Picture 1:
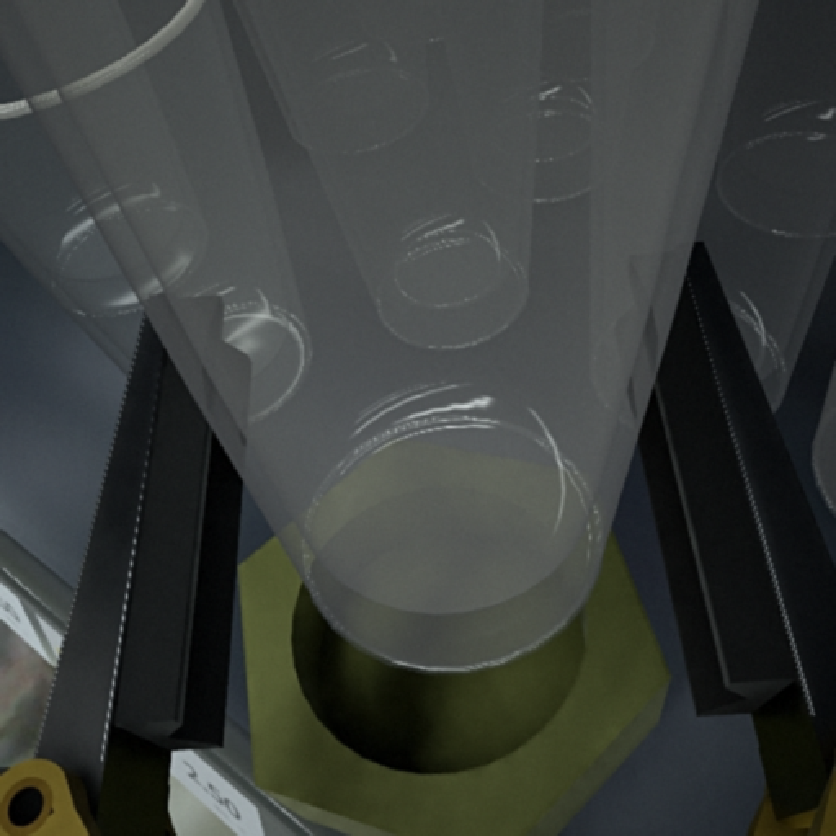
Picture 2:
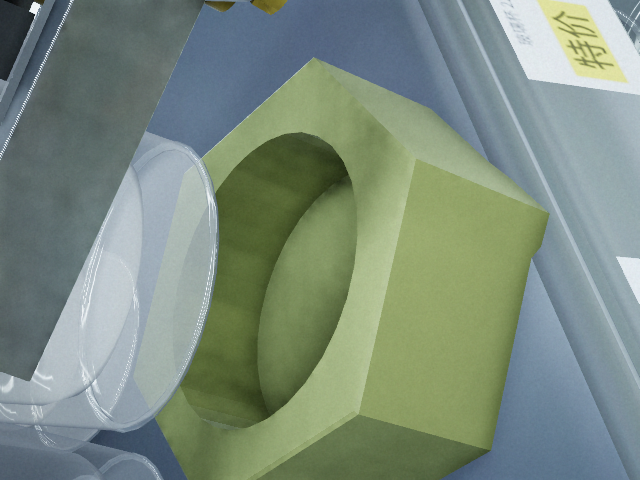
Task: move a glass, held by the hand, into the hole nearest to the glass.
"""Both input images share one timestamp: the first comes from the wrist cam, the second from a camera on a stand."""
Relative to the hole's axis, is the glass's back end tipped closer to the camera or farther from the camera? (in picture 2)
Farther
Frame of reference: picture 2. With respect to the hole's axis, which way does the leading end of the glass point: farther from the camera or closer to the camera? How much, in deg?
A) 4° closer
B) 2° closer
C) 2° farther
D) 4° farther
A
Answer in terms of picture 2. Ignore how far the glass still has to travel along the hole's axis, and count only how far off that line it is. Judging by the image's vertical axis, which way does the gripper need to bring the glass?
Up
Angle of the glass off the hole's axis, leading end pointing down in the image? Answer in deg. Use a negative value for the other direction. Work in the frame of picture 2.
-4
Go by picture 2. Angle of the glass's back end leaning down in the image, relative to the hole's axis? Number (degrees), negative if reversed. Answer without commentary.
4
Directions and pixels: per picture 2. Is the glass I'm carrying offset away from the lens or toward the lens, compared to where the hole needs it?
It's offset away from the lens.
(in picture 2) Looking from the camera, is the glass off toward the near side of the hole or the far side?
Far side
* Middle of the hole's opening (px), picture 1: [435, 615]
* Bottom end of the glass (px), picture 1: [450, 533]
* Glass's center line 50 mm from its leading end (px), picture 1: [429, 366]
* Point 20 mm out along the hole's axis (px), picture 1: [421, 577]
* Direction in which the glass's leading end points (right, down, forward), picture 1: [0.10, 0.65, 0.76]
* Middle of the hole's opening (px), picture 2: [258, 278]
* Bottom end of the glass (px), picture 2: [151, 287]
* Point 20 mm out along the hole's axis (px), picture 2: [181, 253]
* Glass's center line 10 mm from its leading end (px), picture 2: [108, 277]
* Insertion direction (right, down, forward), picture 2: [0.78, 0.27, 0.56]
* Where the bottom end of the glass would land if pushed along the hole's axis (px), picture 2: [230, 311]
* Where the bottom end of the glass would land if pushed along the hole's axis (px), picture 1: [461, 575]
